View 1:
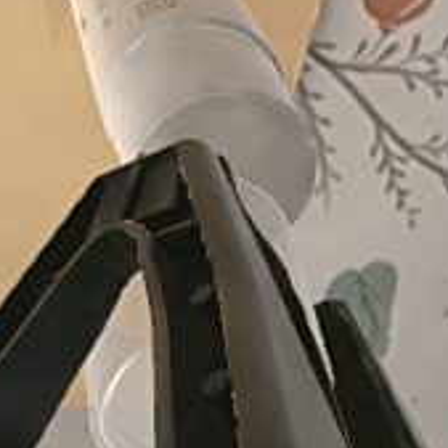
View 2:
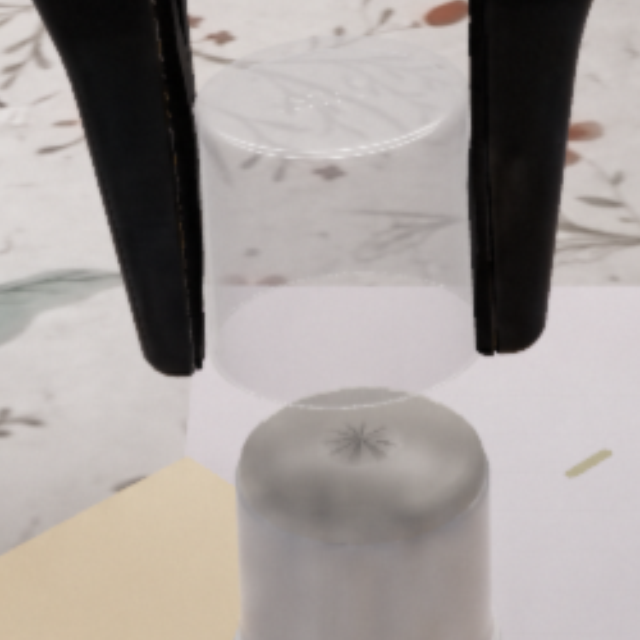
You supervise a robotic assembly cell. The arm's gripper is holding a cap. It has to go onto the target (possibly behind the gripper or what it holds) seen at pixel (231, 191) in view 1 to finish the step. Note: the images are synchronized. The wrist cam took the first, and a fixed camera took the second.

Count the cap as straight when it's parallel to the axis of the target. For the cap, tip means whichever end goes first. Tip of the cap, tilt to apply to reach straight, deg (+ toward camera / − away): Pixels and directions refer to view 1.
-3°

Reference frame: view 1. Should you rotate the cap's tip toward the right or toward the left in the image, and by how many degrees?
Toward the left, 4°

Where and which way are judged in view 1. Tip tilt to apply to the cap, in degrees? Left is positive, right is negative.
+4°

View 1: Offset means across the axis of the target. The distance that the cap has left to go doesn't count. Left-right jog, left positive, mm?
-8 mm

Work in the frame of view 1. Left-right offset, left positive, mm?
8 mm

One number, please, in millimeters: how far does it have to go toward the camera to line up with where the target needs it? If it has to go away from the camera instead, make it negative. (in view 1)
+4 mm
